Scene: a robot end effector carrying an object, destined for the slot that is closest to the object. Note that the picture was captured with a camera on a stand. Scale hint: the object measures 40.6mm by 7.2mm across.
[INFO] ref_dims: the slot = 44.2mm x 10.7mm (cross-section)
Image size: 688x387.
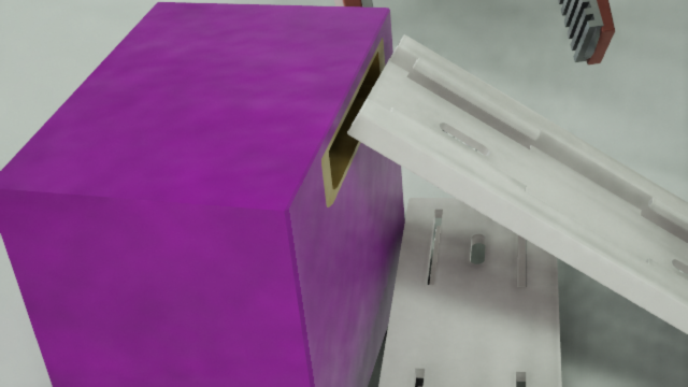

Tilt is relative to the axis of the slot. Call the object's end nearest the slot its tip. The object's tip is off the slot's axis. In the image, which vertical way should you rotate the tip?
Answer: Down
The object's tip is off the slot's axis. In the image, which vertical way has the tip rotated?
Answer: Up
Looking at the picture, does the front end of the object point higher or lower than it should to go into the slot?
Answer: higher
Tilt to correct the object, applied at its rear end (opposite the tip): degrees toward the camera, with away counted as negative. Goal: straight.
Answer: 14°
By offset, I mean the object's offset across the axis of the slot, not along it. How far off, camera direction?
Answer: 4 mm too far from the camera.
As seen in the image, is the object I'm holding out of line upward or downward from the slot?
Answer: upward
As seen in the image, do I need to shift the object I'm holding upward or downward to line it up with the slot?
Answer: downward
